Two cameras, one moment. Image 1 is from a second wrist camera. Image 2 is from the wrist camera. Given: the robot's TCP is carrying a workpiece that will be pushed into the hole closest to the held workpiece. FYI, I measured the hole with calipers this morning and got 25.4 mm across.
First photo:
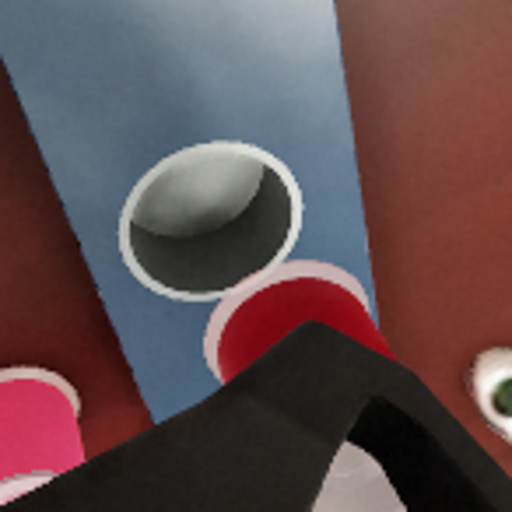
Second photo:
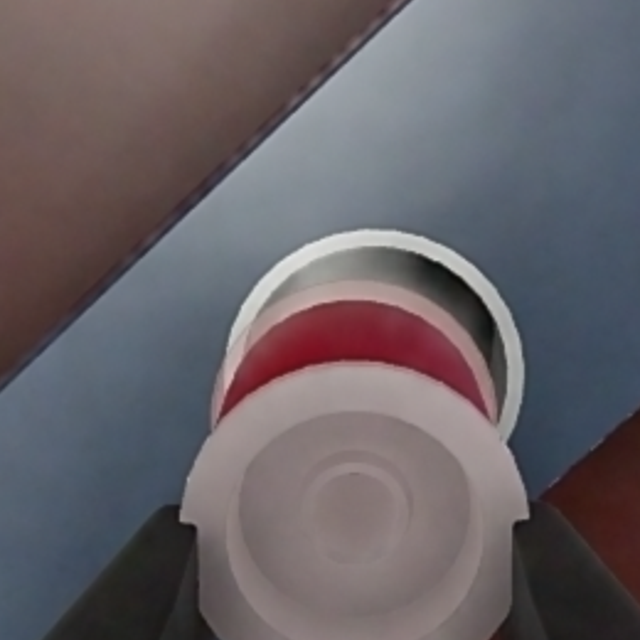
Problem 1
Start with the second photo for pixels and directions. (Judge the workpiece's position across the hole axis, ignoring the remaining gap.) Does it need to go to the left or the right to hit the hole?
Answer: right

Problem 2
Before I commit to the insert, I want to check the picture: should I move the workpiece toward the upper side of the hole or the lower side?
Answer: Move it toward the lower side in the picture.

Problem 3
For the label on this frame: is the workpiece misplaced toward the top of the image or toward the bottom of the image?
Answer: Top
